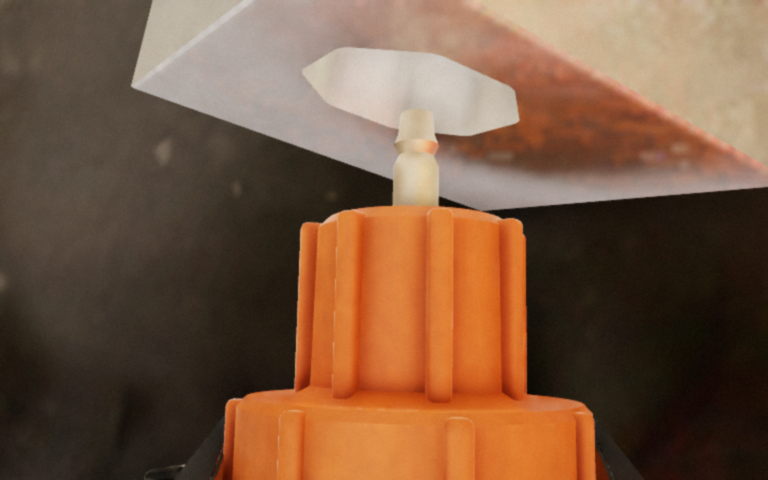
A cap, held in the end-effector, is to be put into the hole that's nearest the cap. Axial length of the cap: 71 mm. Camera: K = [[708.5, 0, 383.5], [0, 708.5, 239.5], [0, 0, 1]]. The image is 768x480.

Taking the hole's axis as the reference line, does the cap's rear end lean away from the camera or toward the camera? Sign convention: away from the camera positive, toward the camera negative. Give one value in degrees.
0.0
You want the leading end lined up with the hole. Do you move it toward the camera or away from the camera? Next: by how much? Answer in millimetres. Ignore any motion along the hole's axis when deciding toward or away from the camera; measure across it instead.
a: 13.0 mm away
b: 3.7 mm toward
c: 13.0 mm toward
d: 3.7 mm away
d
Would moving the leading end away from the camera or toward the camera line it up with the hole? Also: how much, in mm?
away, 3.7 mm
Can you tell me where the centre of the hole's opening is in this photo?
(411, 97)
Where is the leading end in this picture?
(416, 114)
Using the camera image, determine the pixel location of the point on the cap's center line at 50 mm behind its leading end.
(412, 387)
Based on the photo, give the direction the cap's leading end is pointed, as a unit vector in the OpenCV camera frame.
[0.02, -0.99, 0.15]
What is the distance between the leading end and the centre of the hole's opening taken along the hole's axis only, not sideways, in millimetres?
4.5 mm
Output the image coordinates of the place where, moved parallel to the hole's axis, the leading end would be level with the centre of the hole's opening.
(421, 91)
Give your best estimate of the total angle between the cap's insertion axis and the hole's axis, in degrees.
9.4°
